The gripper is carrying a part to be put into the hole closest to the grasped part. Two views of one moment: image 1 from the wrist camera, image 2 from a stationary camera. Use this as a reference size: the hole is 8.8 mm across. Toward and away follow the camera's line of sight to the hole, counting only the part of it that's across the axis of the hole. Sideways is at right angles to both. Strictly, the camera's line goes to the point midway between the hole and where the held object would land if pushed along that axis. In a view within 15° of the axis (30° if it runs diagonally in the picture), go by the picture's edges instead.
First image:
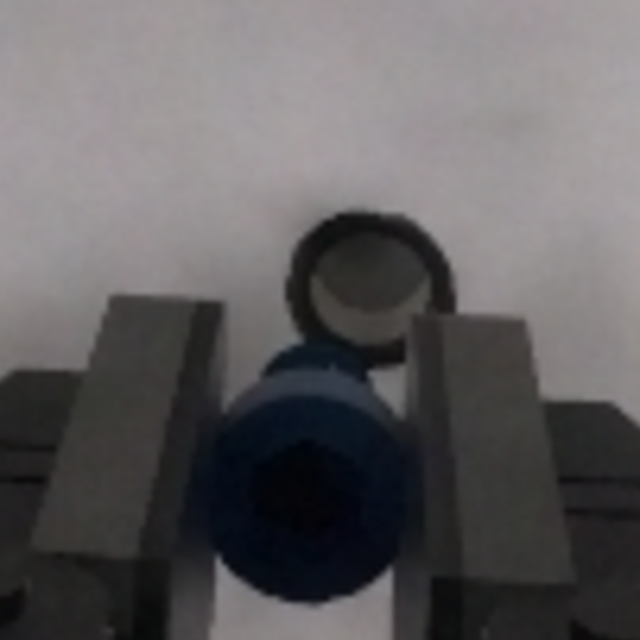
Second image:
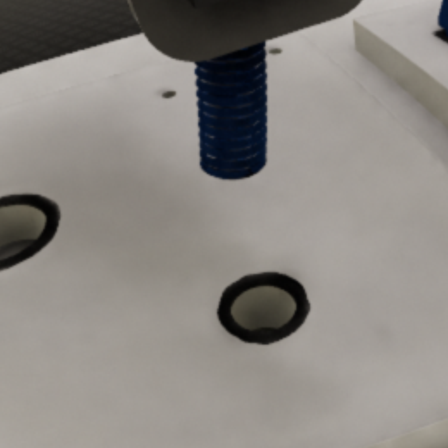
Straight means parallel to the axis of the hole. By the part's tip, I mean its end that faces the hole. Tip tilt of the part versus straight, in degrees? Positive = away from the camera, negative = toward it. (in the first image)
+7°

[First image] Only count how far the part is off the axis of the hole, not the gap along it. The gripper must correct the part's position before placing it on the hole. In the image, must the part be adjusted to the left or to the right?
To the right

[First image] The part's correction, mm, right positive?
3.3 mm

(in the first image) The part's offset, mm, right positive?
-3.3 mm

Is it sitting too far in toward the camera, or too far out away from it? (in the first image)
Too far out away from it

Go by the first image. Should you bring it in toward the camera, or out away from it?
In toward the camera

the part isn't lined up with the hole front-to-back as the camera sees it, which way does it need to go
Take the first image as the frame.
forward, toward the camera
